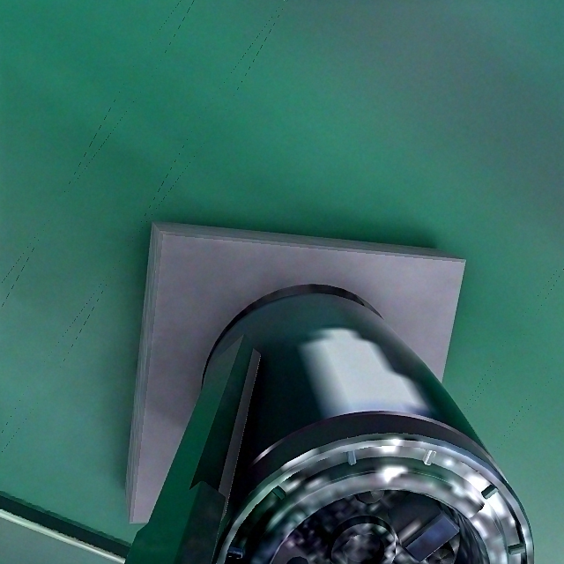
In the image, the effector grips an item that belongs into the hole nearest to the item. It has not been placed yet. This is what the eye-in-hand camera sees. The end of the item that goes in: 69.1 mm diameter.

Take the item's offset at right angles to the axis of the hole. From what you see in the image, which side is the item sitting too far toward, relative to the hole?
The left
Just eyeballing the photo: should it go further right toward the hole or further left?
It should go further right.
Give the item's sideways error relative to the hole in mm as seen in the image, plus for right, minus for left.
-0.7 mm
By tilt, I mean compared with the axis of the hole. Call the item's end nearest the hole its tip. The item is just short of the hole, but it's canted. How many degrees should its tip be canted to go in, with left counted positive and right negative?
+11°
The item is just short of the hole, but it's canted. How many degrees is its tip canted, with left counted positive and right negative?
-11°
